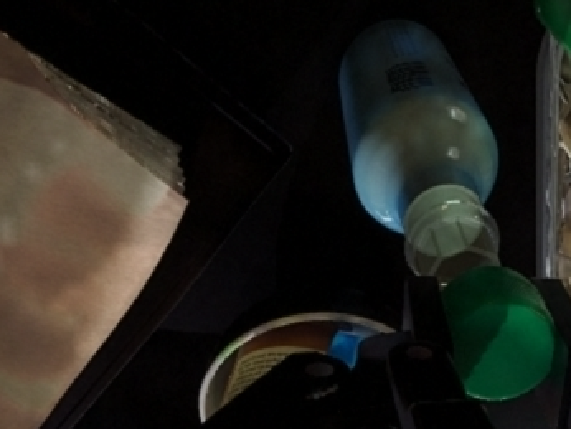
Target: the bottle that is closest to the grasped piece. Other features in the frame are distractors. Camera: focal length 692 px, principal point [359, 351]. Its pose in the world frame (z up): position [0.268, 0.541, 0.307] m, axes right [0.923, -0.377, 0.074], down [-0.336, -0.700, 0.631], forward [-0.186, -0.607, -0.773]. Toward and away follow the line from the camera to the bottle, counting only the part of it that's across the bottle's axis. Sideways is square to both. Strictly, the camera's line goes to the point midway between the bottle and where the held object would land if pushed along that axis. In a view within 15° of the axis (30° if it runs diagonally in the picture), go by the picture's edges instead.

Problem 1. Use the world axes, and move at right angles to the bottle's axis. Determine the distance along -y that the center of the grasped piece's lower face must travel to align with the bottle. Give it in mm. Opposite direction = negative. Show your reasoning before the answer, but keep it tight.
Move right ≈ -2.2 mm, along [1.00, -0.01, 0.00]
Move to the far side ≈ 0.2 mm, along [-0.01, -1.00, 0.00]
y: -2.2 × -0.01 + 0.2 × -1.0 = -0.2 mm
Final answer: 0.2
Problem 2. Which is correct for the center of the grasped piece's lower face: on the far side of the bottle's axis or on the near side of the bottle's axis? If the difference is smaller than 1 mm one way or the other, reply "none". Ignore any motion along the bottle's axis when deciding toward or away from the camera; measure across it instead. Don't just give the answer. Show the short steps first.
Leading end at [486, 315], bottle at [464, 281]
Gap along the axis ≈ 16.3 mm
Pushed straight on, it lands at [472, 277]
Its miss has a component of 0.7 px to the near side
Scale that way ≈ 3.21 px/mm
Offset = 0.7 / 3.21 = 0.2 mm
Final answer: none
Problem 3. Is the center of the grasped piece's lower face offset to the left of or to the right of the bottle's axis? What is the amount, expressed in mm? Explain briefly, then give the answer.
Leading end at [486, 315], bottle at [464, 281]
Gap along the axis ≈ 16.3 mm
Pushed straight on, it lands at [472, 277]
Its miss has a component of 8.6 px right
Scale that way ≈ 4.02 px/mm
Offset = 8.6 / 4.02 = 2.1 mm
Final answer: 2.1 mm right
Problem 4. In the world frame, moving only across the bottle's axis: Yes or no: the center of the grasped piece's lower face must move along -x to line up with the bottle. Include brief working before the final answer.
Move right ≈ -2.2 mm, along [1.00, -0.01, 0.00]
Move to the far side ≈ 0.2 mm, along [-0.01, -1.00, 0.00]
x: -2.2 × 1.0 + 0.2 × -0.01 = -2.2 mm
Final answer: yes
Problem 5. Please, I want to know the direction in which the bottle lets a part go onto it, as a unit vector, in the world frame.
[0.00, 0.00, -1.00]
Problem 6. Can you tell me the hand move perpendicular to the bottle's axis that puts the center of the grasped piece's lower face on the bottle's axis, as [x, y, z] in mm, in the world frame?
[-2.2, -0.2, 0.0]
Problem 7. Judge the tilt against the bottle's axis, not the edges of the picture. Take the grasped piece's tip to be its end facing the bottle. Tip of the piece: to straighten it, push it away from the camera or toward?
Toward
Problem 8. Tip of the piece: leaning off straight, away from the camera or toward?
Away
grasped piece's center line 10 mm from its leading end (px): [493, 334]
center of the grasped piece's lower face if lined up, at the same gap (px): [477, 319]
